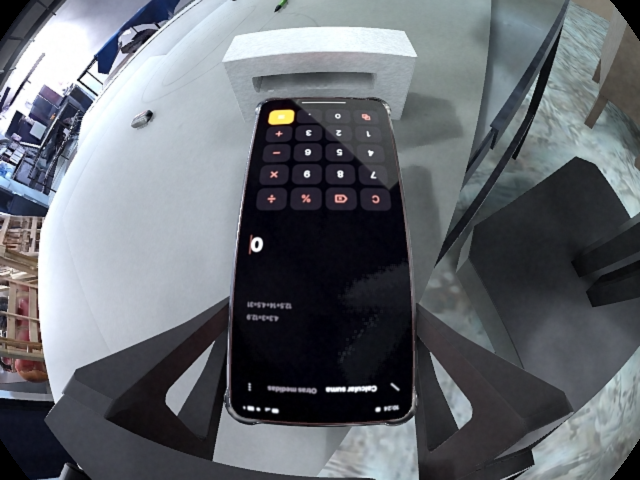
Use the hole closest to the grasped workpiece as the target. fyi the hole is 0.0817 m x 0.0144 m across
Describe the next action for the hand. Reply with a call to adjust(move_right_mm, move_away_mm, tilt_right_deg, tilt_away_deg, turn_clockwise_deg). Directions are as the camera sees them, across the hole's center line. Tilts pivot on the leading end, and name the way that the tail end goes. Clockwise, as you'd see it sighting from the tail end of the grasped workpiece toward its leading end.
adjust(-5.5, 1.8, 0, 0, -1)
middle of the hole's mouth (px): (314, 80)
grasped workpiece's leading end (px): (323, 100)
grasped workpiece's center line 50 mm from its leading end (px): (322, 167)
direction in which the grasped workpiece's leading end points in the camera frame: [0.01, -0.95, 0.33]
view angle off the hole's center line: 36°
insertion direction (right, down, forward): [0.00, -0.94, 0.33]
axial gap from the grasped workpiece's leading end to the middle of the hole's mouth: 23 mm
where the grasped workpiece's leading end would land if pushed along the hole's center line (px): (323, 78)
